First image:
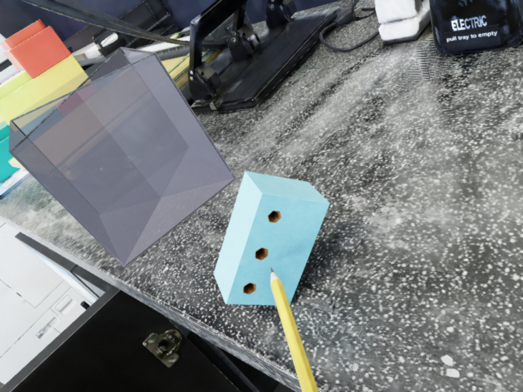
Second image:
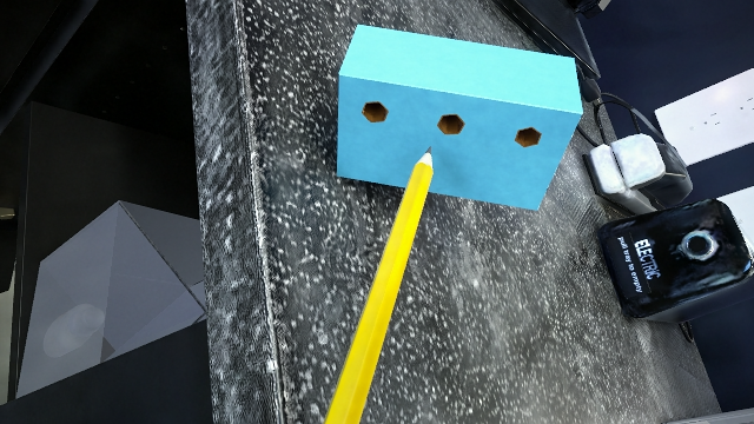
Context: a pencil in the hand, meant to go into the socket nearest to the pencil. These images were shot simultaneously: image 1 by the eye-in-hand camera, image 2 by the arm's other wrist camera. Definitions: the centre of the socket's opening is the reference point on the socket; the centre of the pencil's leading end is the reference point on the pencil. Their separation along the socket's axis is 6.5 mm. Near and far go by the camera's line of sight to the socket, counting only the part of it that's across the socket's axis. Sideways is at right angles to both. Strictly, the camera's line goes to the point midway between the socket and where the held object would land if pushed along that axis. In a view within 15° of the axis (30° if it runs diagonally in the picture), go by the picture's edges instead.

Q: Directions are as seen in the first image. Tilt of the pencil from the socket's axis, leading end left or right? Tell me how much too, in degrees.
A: right, 9°
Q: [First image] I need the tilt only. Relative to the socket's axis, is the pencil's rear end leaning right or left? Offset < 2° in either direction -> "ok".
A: left
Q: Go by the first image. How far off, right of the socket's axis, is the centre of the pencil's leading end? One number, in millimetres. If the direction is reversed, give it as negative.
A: 0.6
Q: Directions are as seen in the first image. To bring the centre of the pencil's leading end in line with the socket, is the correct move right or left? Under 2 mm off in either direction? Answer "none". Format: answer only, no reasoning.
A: none
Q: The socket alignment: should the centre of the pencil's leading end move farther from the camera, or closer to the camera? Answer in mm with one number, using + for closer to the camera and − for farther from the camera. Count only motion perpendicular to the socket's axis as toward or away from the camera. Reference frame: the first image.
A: 8.3
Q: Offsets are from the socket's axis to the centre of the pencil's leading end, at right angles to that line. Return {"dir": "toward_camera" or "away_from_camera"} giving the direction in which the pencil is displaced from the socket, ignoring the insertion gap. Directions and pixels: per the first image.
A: {"dir": "away_from_camera"}
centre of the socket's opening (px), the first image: (261,253)
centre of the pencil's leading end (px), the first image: (271,267)
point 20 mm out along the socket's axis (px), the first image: (272,272)
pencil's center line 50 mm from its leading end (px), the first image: (290,327)
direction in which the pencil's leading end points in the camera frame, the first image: [-0.18, -0.50, 0.85]
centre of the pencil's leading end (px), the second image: (430,147)
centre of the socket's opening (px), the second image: (450,124)
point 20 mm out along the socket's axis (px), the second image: (446,162)
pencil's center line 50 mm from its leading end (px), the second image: (399,242)
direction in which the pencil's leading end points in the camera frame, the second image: [0.25, -0.63, 0.74]
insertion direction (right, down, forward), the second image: [0.17, -0.73, 0.66]
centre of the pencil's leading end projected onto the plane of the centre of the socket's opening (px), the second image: (432,135)
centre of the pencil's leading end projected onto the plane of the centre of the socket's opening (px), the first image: (267,261)
